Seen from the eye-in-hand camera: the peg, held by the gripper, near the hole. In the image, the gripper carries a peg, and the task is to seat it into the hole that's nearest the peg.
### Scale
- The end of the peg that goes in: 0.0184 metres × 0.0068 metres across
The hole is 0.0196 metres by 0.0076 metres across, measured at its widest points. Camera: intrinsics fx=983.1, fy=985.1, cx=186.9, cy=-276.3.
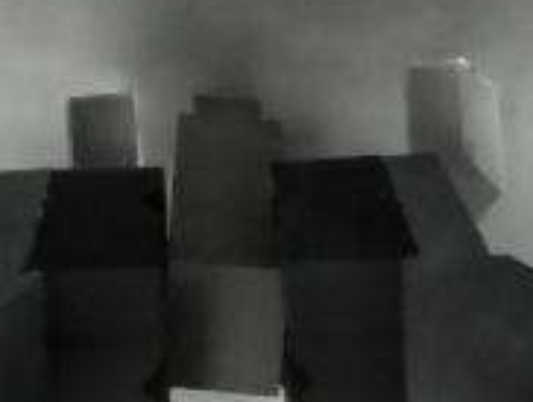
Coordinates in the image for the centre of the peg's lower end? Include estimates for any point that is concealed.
[220, 186]
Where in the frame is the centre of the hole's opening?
[107, 188]
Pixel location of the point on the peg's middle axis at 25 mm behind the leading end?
[223, 324]
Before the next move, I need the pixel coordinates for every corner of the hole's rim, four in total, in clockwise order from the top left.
[65, 98], [138, 91], [148, 278], [76, 287]
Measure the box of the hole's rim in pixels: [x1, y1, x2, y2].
[65, 91, 148, 287]
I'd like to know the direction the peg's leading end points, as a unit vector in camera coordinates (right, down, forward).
[0.02, 0.04, 1.00]
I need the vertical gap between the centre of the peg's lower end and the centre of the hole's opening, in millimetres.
1.9 mm
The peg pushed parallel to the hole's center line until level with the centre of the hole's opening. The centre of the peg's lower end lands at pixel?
[217, 178]
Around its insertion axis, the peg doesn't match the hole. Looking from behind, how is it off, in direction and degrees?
Clockwise by 8°
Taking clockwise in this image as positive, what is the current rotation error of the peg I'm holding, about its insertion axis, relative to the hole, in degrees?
+8°
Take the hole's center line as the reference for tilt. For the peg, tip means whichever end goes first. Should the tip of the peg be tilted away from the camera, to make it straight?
No
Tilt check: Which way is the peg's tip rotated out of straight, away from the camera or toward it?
The tip is rotated 2° away from the camera.
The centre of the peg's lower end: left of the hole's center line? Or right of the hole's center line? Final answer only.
Right
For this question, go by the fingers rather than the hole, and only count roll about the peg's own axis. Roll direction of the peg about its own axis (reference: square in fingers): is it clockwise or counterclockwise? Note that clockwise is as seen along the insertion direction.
Clockwise
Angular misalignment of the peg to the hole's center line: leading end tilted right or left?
Right
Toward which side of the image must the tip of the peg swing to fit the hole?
Left
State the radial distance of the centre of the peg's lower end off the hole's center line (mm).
11.7 mm
